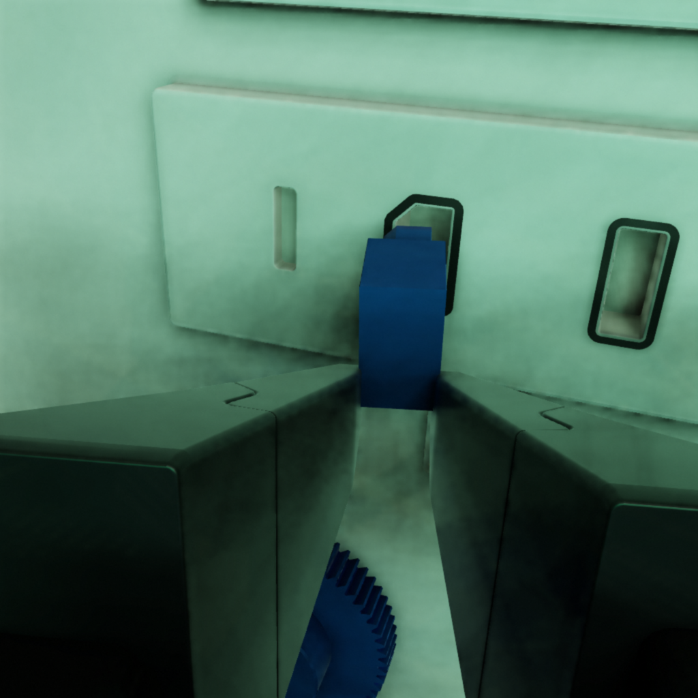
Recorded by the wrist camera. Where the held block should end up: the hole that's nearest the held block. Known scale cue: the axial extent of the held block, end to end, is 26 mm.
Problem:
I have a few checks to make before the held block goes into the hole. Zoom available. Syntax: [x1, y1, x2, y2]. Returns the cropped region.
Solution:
[270, 160, 500, 390]
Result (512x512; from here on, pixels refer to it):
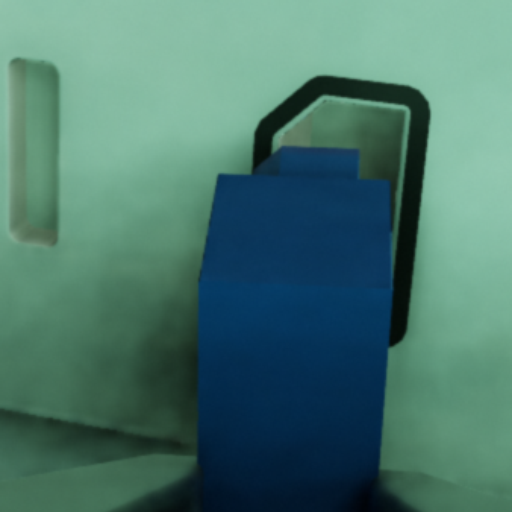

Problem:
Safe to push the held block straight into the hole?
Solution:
Not yet. Tilt the held block's tail end 13° left and 6° up in the image, pivoting on its leading end. Then push it straight in.
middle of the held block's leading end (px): [302, 244]
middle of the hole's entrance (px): [332, 213]
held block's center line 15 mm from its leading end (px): [295, 340]
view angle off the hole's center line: 23°
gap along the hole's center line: 8 mm
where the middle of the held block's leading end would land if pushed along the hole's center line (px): [328, 210]
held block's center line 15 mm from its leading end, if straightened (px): [250, 316]
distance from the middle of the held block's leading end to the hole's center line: 0 mm
